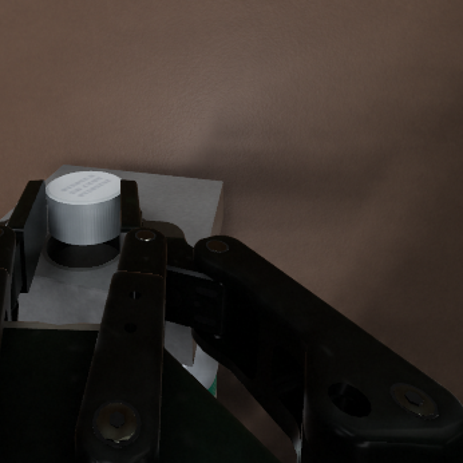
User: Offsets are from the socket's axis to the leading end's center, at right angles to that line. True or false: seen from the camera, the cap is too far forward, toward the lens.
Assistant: True
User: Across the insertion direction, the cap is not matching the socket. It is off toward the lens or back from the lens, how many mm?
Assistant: Toward the lens, 3 mm.
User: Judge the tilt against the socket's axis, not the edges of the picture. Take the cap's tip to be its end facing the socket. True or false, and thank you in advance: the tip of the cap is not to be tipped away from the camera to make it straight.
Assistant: False
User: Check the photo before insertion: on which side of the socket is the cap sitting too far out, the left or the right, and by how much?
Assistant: The right, 1 mm
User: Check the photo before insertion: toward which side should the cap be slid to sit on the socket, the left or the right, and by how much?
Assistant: The left, 1 mm
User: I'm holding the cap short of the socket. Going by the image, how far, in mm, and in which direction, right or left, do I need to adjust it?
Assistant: 1 mm, left
